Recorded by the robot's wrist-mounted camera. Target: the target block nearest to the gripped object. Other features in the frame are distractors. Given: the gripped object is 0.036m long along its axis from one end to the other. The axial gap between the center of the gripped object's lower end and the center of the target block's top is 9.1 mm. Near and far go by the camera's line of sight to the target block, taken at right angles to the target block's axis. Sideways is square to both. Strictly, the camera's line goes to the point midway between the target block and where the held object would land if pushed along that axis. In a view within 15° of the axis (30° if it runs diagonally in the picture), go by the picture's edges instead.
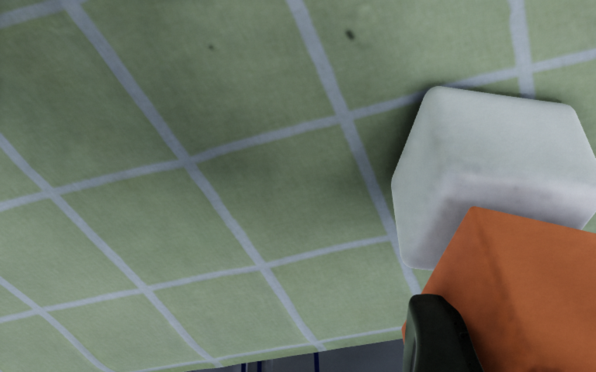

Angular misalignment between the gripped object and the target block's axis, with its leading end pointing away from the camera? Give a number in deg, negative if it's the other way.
9
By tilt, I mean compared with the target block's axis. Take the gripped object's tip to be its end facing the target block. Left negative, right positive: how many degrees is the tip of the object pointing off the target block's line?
-5°
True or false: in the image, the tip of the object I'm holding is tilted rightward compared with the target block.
False
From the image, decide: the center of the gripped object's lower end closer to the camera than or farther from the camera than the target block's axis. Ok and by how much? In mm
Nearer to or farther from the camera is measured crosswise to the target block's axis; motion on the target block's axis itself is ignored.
4.8 mm farther
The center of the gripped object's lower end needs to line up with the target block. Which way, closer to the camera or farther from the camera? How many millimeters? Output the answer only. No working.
4.8 mm closer
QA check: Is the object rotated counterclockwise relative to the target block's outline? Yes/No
No
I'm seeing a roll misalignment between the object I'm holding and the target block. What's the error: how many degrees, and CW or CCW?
6° CW
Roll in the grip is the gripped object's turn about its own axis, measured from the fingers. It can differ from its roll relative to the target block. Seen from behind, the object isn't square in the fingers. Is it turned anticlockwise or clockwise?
clockwise
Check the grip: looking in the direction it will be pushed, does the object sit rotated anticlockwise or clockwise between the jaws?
It sits rotated clockwise between the jaws.
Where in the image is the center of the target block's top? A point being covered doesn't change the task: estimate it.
[500, 236]
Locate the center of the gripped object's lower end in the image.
[512, 286]
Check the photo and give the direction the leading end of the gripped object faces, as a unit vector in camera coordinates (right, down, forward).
[-0.01, -0.61, 0.80]
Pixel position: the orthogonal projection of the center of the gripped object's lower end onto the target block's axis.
[509, 273]
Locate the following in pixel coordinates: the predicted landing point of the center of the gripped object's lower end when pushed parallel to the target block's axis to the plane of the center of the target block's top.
[503, 249]
